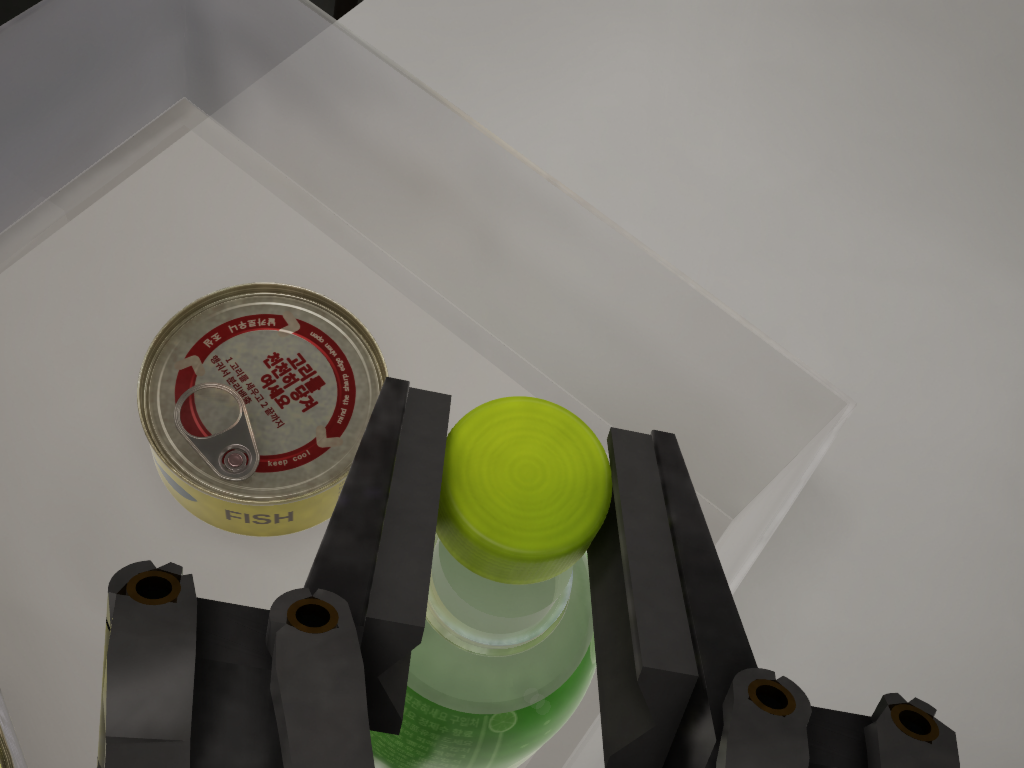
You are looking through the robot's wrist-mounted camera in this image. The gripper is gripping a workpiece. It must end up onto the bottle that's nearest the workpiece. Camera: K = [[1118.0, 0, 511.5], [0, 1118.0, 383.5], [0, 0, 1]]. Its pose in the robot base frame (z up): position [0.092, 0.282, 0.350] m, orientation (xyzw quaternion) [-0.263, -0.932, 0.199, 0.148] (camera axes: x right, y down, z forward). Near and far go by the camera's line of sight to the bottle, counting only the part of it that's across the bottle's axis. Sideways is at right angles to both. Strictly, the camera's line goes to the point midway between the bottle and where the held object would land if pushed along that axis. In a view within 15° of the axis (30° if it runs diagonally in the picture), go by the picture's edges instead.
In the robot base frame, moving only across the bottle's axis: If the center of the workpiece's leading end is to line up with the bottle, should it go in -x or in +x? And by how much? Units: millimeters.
1.1 mm +x
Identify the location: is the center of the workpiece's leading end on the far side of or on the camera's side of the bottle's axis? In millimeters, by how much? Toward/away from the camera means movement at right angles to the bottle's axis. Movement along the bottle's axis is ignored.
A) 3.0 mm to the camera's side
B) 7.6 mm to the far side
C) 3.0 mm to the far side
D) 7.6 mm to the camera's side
C
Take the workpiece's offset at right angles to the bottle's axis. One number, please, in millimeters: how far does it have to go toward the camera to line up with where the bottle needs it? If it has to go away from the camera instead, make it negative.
+3.0 mm
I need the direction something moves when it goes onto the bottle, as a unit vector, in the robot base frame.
[0.00, 0.00, -1.00]
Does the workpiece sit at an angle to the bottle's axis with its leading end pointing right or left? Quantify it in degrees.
0°
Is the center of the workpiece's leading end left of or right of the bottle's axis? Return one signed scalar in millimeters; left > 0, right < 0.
+2.9
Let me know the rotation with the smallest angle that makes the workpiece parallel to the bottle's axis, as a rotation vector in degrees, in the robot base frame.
[0, 0, 0]
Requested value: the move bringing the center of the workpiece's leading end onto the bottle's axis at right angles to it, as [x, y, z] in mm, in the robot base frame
[1.1, 4.0, 0.0]
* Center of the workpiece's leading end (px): [514, 500]
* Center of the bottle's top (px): [507, 549]
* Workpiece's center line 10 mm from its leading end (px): [524, 479]
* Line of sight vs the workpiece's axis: 23°
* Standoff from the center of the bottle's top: 15.1 mm
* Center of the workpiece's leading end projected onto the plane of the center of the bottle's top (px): [500, 529]
